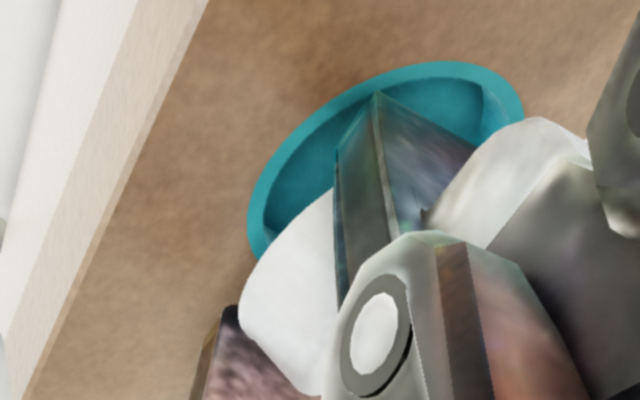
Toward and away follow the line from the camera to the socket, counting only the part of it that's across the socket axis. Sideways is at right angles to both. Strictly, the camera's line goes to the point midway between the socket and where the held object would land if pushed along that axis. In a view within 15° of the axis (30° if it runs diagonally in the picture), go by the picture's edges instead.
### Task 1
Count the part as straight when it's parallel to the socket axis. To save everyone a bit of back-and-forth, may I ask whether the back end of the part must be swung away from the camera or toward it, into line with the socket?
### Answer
Toward
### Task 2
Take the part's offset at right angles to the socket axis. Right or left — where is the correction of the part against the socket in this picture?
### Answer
Right
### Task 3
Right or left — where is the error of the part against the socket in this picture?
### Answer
Left
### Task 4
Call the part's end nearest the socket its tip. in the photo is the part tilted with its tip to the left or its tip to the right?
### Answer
left
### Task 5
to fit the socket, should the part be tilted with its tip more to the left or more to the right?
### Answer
right
